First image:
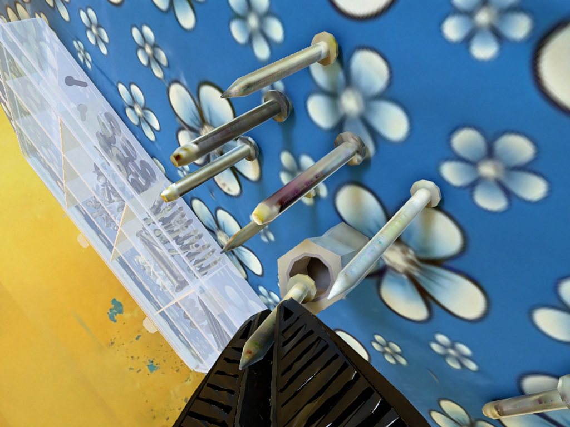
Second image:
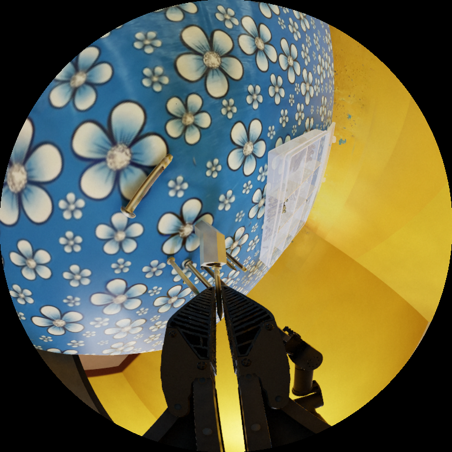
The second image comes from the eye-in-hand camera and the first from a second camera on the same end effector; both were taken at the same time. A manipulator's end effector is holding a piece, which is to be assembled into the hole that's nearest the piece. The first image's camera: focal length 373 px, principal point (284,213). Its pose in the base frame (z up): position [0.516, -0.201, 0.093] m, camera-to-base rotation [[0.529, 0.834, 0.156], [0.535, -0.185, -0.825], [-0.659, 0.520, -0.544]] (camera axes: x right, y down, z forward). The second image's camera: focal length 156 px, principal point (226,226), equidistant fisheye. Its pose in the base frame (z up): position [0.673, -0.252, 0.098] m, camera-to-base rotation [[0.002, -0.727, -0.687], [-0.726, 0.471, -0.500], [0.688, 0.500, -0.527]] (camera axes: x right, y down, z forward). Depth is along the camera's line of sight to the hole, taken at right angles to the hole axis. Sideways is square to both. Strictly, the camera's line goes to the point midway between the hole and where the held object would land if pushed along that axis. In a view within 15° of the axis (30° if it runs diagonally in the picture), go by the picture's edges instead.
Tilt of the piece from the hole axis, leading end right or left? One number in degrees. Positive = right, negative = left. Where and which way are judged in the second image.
0
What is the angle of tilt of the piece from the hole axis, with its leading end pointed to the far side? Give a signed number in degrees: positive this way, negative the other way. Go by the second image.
10
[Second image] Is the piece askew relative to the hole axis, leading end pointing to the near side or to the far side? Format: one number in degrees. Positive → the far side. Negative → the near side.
10
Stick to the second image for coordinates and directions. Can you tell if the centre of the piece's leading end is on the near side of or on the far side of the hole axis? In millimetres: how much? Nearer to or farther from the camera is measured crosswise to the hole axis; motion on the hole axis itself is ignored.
1.7 mm to the near side
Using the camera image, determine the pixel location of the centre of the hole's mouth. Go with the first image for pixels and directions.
(309,277)
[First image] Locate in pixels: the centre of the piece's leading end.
(303,286)
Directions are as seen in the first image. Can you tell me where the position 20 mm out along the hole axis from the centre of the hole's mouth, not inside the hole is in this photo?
(286,287)
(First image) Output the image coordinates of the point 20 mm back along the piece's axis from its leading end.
(284,310)
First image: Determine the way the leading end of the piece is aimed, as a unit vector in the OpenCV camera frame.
[0.29, -0.13, 0.95]
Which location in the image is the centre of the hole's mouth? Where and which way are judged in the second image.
(213,264)
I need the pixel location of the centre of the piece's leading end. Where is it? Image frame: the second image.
(216,265)
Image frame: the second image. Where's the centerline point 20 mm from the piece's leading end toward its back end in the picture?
(218,287)
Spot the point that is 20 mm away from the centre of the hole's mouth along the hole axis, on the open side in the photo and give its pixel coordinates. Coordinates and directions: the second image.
(214,286)
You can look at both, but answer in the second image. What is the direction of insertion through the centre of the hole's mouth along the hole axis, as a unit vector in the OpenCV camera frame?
[-0.08, -0.90, 0.43]
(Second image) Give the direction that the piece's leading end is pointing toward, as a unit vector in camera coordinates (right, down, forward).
[-0.09, -0.81, 0.58]
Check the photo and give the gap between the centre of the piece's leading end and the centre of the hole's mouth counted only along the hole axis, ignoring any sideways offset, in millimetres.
1.3
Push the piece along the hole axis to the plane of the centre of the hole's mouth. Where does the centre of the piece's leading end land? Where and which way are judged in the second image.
(216,264)
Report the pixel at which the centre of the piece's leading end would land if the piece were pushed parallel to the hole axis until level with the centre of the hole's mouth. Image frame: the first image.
(304,285)
